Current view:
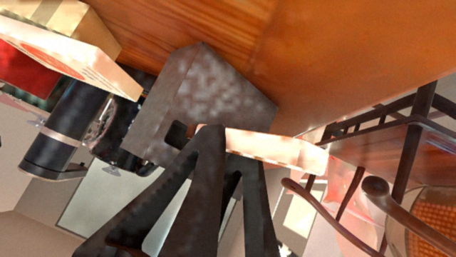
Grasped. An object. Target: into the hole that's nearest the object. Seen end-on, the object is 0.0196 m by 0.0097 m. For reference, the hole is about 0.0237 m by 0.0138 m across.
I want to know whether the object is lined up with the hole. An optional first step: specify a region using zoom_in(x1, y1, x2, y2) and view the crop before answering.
zoom_in(140, 60, 310, 230)
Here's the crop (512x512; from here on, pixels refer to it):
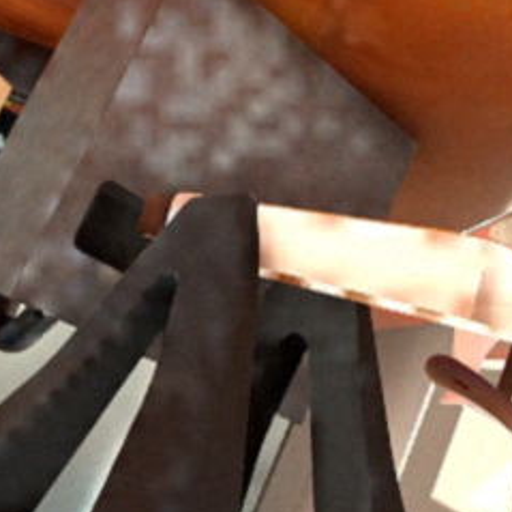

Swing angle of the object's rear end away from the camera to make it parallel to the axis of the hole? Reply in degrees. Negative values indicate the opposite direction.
-1

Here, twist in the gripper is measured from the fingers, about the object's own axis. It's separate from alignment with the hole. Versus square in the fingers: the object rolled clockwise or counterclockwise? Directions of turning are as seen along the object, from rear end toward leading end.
counterclockwise

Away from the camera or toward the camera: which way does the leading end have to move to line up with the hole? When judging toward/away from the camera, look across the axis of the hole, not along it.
toward

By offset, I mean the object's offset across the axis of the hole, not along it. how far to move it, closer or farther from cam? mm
closer, 5.4 mm

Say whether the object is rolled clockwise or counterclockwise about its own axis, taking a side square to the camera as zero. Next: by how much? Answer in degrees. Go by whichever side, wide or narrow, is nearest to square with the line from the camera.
6° clockwise

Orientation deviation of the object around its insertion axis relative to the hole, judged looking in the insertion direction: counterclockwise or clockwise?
counterclockwise

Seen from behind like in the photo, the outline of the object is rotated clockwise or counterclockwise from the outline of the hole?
counterclockwise

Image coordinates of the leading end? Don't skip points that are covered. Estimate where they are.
(179, 225)

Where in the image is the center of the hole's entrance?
(139, 239)

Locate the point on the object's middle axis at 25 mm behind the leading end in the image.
(264, 242)

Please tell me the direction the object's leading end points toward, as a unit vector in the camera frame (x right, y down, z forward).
[-0.63, -0.09, 0.77]

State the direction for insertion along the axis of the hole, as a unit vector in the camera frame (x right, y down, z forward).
[-0.61, -0.09, 0.78]

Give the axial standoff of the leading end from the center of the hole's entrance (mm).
3.9

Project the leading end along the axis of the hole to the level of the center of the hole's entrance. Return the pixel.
(168, 223)

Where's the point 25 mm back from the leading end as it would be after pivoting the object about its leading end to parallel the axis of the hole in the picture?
(261, 242)
